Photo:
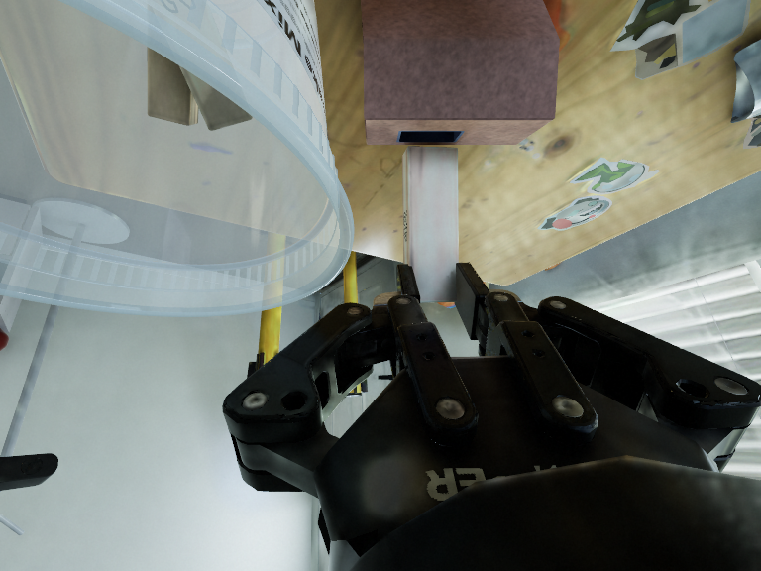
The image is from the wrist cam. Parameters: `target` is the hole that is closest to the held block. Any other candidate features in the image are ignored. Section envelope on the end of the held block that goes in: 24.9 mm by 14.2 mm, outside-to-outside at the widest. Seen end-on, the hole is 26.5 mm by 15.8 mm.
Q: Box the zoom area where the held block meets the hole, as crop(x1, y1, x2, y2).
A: crop(340, 110, 600, 370)
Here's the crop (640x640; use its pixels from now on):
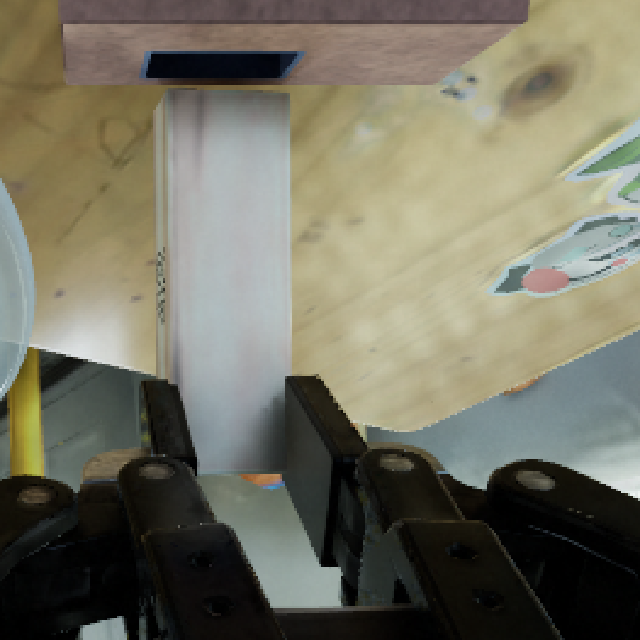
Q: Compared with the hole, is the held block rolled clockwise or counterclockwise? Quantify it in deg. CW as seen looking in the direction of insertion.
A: clockwise, 7°
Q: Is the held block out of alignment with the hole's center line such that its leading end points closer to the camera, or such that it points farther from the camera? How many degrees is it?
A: farther, 5°
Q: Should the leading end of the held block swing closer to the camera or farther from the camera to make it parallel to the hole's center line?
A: closer
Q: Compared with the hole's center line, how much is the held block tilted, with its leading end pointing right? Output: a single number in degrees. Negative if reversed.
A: -1
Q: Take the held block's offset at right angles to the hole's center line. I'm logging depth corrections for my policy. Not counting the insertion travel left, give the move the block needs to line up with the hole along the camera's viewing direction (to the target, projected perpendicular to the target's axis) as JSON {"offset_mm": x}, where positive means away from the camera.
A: {"offset_mm": -12}
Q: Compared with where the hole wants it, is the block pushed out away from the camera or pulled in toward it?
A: Pushed out
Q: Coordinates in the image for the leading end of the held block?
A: [219, 101]
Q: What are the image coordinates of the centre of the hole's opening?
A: [218, 65]
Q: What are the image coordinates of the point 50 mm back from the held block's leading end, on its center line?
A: [221, 350]
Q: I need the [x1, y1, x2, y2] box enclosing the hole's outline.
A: [145, 52, 299, 78]
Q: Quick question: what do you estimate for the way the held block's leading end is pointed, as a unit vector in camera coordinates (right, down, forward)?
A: [-0.02, -1.00, -0.05]
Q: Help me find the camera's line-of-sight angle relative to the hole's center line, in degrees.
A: 74°
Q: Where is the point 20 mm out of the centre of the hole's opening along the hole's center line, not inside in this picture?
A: [217, 176]
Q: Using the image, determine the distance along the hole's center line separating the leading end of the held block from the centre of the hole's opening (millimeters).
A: 3 mm
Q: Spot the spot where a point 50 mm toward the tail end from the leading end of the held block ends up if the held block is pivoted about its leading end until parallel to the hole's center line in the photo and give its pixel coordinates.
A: [216, 350]
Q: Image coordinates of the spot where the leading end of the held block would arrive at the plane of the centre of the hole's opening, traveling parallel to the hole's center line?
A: [219, 83]
